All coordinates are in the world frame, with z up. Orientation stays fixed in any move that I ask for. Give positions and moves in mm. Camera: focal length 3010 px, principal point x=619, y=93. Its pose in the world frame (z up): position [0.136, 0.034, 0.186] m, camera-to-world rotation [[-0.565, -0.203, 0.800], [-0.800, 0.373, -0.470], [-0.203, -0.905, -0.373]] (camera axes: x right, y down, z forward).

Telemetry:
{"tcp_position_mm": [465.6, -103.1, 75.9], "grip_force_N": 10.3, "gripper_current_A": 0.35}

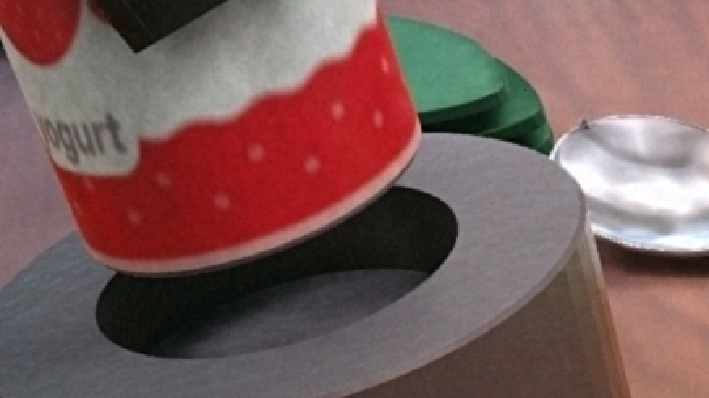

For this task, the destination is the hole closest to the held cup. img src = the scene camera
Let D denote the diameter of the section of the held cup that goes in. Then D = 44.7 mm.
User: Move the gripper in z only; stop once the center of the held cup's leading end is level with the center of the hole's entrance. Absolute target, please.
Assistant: [465.6, -103.1, 64.9]
